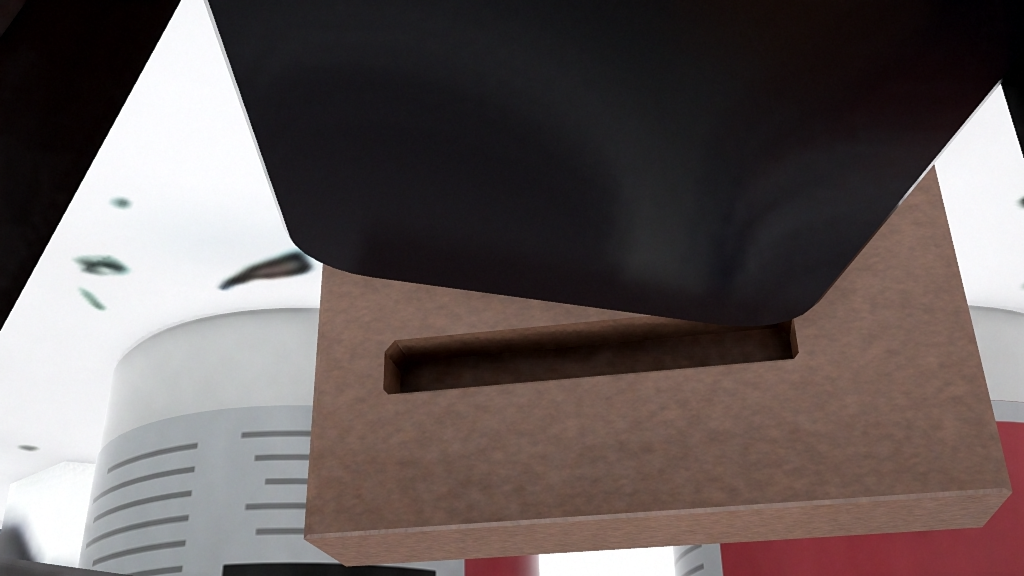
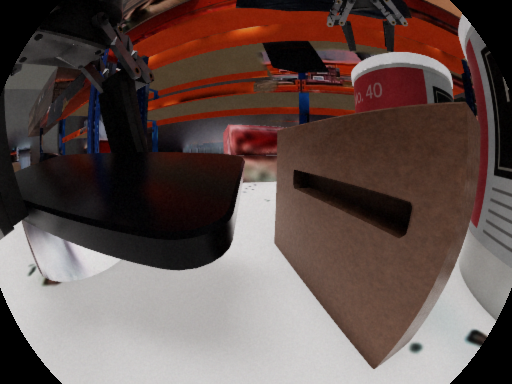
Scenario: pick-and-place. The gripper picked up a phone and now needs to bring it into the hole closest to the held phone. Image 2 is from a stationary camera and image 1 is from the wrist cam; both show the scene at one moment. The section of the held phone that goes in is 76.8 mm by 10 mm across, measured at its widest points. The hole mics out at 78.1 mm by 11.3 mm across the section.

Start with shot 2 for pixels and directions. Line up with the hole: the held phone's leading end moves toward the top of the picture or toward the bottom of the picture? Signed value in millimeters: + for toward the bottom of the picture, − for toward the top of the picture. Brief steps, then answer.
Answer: Leading end at (241, 187), hole at (331, 192)
Gap along the axis ≈ 39.1 mm
Pushed straight in, it lands at (334, 183)
Its miss has a component of 8.4 px toward the top of the picture
Scale that way ≈ 2.36 px/mm
Offset = 8.4 / 2.36 = 3.6 mm
=> 3.6
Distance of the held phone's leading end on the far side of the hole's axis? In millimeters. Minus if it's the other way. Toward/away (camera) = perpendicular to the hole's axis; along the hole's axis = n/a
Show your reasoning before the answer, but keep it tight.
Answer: Shot 2: leading end at (241, 187), hole at (331, 192)
Shot 1: leading end at (545, 275), hole at (583, 349)
Let g be the gap along the axis, d the offset away from shot 2's camera, and s the offset downward in shot 2
s ≈ -3.6 mm
In shot 2 it looks 30.0 mm out along the axis: 0.8 g + 0.6 d + 0.02 s = 30.0
In shot 1 it looks -2.0 mm across the axis (right is positive): 1.0 d + 0.01 s = -2.0
Solving: g = 39.1 mm, d = -2.0 mm
=> -2.0
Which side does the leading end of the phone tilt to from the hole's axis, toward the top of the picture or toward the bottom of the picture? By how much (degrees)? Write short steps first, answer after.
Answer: Leading end at (241, 187)
50 mm back along its center line: (121, 179)
If it were straight, that would be at (106, 194)
The difference has a component of 15.6 px toward the top of the picture
At about 2.6 px/mm, that's 15.6 / 2.6 = 6.0 mm
Its tail end leans asin(6.0 / 50) = 7° that way, so its leading end points toward the bottom of the picture
=> Down, 7 degrees
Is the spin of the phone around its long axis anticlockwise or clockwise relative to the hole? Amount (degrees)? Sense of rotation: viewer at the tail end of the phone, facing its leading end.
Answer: Clockwise, 9 degrees
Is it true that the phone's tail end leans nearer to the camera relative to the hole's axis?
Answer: No
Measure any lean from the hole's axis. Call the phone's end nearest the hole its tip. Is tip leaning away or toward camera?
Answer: toward
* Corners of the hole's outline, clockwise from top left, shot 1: (385, 341), (791, 302), (799, 358), (382, 395)
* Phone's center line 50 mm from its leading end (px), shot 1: (580, 95)
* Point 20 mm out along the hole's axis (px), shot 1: (568, 304)
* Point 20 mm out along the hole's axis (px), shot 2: (290, 194)
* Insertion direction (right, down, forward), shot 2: [0.97, -0.05, 0.24]
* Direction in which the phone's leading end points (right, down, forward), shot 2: [1.00, 0.07, 0.03]
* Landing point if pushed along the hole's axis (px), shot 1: (578, 369)
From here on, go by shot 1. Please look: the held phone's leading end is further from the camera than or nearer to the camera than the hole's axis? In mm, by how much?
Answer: Nearer, 3.5 mm
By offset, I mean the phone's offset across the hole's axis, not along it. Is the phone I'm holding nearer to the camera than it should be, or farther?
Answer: It's nearer than it should be.
